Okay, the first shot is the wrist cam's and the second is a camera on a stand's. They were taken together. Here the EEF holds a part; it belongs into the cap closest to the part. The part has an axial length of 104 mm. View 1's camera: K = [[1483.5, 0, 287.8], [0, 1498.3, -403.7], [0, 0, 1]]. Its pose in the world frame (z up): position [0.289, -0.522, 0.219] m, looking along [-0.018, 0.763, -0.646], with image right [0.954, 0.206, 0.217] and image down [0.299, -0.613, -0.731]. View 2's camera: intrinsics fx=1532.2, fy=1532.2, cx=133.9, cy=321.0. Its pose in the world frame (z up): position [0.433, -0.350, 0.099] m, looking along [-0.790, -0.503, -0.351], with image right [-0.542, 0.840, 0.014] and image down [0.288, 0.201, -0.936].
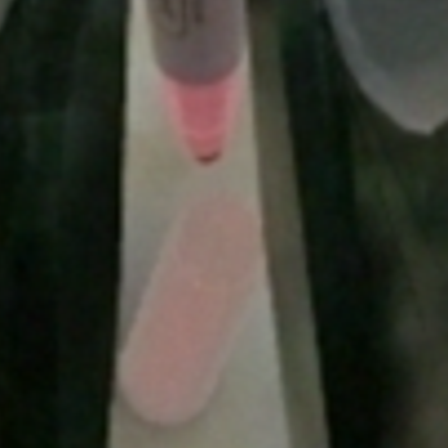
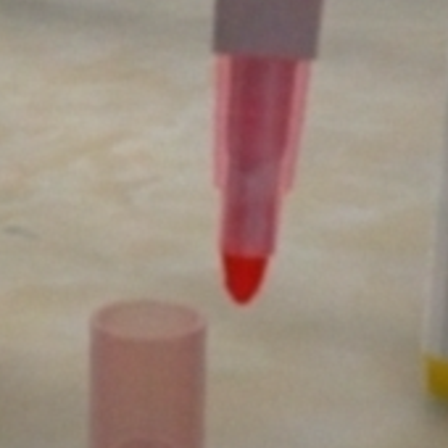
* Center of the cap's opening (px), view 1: (220, 241)
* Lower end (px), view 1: (206, 157)
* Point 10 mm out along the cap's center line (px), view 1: (236, 202)
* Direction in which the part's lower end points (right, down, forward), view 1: [0.00, 0.74, 0.67]
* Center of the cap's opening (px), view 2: (148, 317)
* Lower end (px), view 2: (241, 305)
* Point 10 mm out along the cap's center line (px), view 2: (150, 228)
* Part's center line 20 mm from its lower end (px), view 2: (258, 117)
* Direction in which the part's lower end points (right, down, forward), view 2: [-0.08, 0.99, 0.15]
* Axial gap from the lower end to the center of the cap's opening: 1.9 mm
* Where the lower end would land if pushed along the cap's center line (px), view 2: (240, 322)
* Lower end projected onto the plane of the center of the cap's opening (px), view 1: (203, 164)

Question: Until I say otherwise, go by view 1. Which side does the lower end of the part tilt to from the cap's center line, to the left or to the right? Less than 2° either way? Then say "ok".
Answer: Right

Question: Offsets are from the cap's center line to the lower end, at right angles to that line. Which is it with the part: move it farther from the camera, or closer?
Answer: Move it closer to the camera, 8.3 mm.

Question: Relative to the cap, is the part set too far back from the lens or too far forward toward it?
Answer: Too far back from the lens, 8.3 mm.

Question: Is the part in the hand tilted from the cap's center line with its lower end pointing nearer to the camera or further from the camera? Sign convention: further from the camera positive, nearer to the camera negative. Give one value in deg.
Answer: 4.6
